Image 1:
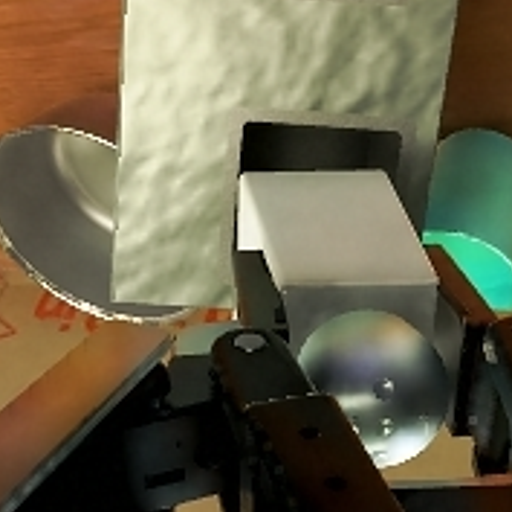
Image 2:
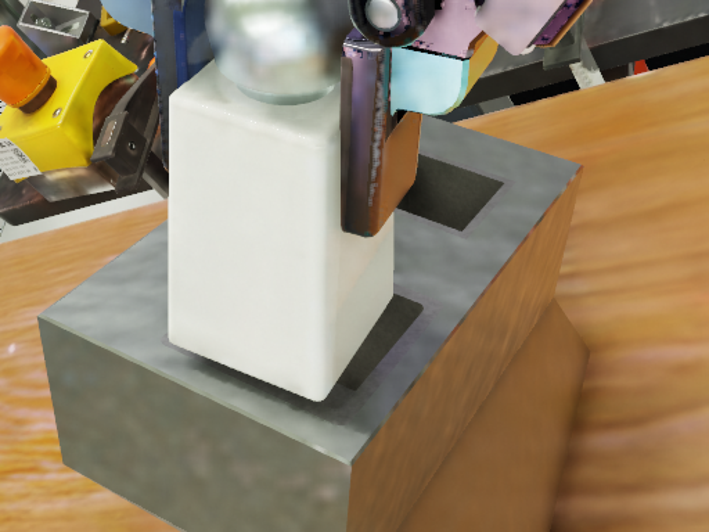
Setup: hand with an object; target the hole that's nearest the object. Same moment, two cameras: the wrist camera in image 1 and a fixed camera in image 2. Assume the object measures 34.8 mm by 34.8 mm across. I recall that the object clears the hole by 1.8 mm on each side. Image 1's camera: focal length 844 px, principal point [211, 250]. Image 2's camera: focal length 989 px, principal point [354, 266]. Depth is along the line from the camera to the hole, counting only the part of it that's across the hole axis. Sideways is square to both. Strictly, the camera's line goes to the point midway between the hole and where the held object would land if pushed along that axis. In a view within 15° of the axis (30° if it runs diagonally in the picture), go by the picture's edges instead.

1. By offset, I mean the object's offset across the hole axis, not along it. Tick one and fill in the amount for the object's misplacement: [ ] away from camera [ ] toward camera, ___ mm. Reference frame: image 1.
Away from camera, 6 mm
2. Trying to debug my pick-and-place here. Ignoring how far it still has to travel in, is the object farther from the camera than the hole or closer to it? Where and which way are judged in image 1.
Farther
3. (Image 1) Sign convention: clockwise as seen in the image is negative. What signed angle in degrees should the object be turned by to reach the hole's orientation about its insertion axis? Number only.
-5
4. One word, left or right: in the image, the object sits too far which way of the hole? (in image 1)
left
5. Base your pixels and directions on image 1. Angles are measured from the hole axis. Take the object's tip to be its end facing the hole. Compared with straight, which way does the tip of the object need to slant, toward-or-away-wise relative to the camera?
Away from the camera
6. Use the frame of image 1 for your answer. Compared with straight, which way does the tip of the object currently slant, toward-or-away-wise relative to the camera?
Toward the camera
